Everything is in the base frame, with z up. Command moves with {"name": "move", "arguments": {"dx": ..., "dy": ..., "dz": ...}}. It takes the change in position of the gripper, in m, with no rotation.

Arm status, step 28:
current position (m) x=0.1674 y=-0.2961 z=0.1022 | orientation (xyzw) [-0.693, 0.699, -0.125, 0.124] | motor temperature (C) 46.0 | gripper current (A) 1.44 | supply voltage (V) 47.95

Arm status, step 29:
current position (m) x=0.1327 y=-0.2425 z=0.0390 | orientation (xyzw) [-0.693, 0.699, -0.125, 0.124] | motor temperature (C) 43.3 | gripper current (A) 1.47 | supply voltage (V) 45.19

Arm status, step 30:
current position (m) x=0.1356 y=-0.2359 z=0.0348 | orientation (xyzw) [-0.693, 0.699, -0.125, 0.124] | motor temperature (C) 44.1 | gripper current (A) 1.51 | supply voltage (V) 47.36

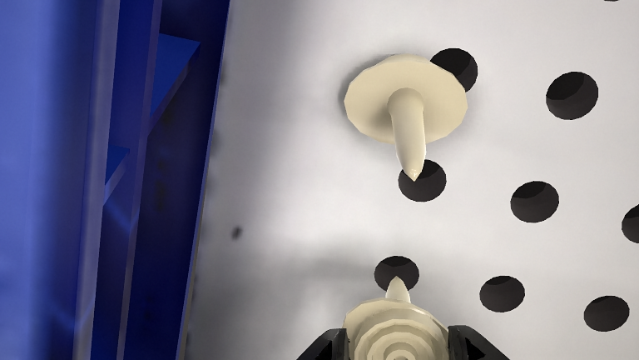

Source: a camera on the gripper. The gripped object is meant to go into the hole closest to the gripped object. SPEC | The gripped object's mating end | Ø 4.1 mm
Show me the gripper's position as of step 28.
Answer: x=0.1674 y=-0.2961 z=0.1022
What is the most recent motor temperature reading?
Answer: 44.1 C
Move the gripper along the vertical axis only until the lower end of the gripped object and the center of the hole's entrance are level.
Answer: {"name": "move", "arguments": {"dx": 0.0000, "dy": 0.0000, "dz": -0.0004}}
